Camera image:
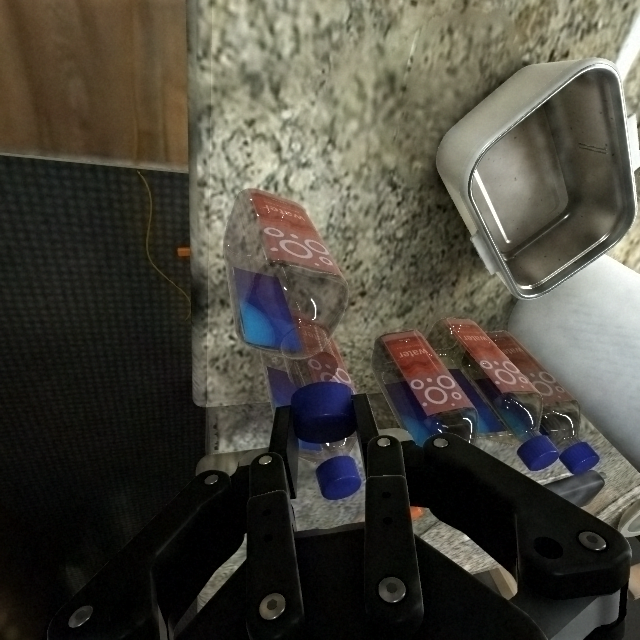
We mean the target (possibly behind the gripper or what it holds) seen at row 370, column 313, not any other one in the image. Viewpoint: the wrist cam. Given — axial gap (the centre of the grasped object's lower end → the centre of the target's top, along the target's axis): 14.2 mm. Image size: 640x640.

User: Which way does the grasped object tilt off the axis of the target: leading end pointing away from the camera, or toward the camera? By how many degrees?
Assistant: 8 degrees toward
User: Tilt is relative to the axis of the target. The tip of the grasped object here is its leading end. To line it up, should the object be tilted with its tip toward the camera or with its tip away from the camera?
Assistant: Tilt it 8° with its tip away from the camera.
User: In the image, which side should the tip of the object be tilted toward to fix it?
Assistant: Left
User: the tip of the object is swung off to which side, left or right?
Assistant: right
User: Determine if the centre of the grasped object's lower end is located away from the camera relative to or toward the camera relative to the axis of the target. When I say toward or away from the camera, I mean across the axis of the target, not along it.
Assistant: away
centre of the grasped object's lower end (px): (322,398)
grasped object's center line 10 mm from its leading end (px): (324,417)
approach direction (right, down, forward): [-0.26, -0.61, 0.75]
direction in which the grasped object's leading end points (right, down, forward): [-0.10, -0.75, 0.66]
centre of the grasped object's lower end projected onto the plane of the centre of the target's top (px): (315,377)
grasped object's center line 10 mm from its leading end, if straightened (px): (328,415)
